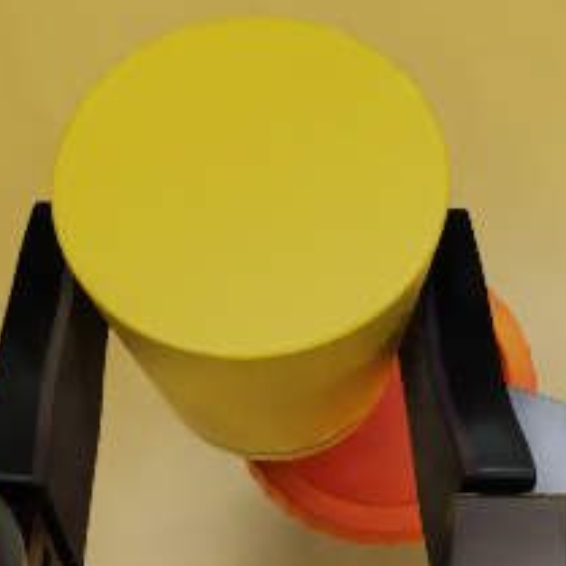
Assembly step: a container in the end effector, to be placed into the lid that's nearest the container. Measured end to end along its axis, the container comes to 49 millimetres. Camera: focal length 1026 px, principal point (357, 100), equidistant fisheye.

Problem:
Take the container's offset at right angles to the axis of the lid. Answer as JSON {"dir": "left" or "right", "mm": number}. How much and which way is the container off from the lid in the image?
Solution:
{"dir": "left", "mm": 16.5}

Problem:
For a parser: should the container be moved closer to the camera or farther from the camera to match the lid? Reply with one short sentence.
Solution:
It should be moved closer to the camera.
